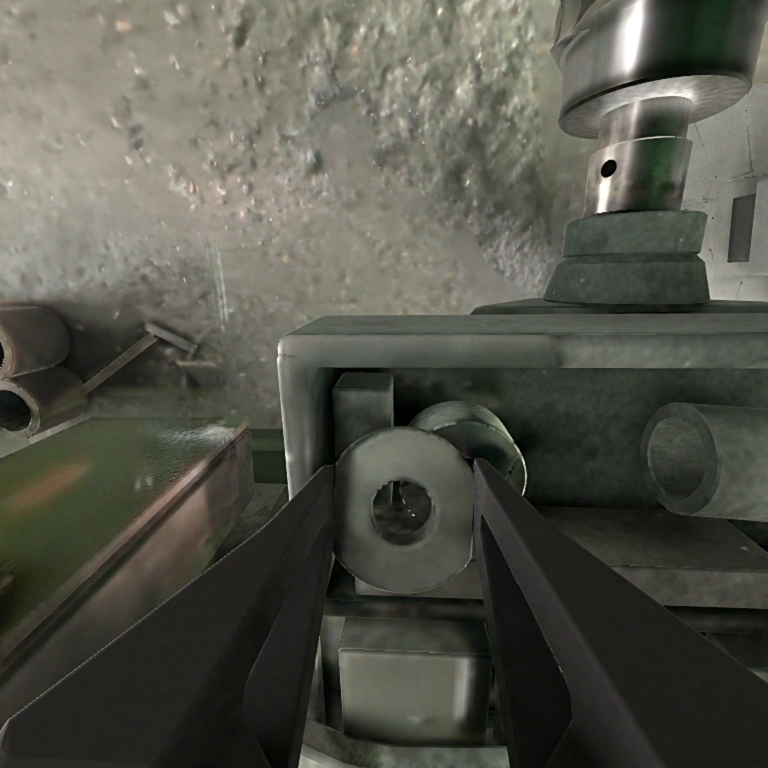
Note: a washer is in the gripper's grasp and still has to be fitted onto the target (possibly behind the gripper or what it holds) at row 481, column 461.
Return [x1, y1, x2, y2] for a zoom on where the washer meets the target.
[190, 230, 580, 620]
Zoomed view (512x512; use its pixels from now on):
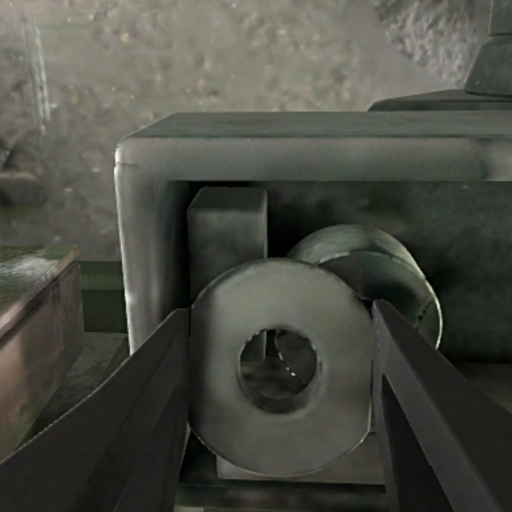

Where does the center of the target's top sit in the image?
(356, 330)

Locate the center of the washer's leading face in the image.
(278, 359)

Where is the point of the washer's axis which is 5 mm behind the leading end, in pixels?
(278, 366)

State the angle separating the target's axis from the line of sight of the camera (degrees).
31

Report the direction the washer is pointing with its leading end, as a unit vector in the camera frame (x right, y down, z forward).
[0.06, -0.01, 1.00]

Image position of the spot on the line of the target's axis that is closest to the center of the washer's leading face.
(362, 351)

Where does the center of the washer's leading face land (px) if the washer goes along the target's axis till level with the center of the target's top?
(278, 337)

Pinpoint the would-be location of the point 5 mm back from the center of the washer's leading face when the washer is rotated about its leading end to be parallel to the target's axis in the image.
(278, 372)

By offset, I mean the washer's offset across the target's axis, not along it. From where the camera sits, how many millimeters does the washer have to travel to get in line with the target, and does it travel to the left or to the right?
18.9 mm, to the right

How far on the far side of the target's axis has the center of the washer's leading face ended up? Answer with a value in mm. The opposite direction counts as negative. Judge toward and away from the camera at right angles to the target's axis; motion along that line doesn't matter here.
0.1

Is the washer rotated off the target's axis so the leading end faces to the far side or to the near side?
far side

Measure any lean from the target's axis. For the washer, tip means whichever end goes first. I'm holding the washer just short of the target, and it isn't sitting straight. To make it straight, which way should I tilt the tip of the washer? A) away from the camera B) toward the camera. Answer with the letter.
B
